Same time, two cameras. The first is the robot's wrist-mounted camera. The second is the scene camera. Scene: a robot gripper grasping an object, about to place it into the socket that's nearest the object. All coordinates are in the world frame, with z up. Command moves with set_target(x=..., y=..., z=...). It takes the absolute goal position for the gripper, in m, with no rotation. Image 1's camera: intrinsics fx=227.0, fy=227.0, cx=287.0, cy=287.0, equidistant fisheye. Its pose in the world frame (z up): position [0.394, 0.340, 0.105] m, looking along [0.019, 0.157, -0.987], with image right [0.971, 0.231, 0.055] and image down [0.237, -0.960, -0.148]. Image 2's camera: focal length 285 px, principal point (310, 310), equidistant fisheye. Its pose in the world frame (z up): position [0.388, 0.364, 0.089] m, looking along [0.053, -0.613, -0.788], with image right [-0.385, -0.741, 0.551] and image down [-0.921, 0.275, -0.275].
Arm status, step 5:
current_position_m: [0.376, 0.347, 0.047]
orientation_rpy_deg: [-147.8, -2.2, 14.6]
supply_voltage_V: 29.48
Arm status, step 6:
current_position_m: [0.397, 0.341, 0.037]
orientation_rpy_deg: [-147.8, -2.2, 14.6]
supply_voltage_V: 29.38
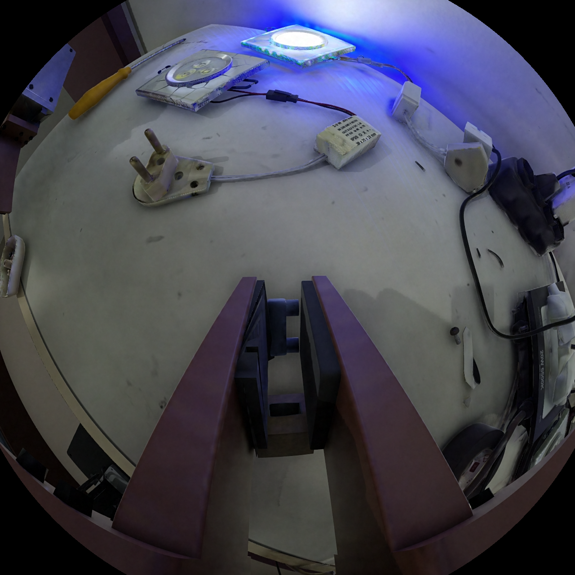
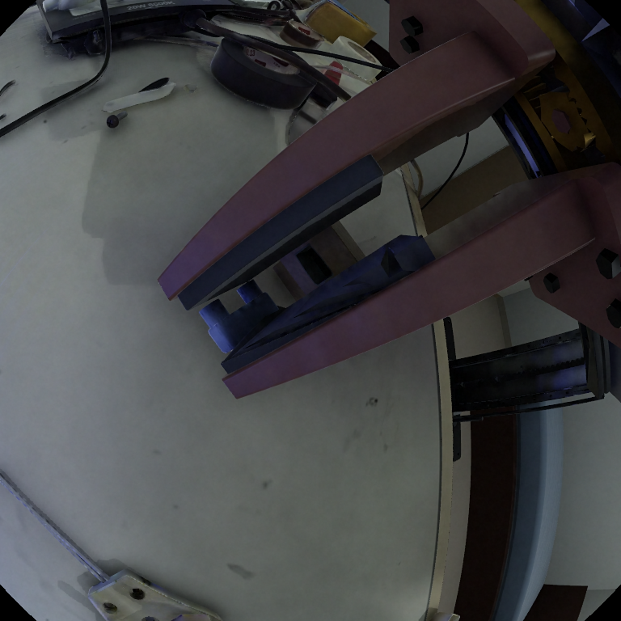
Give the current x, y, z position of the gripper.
[0.397, 0.341, 0.037]

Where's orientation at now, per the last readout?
[-147.8, -2.2, 14.6]

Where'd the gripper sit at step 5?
[0.376, 0.347, 0.047]

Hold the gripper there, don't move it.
set_target(x=0.397, y=0.341, z=0.037)
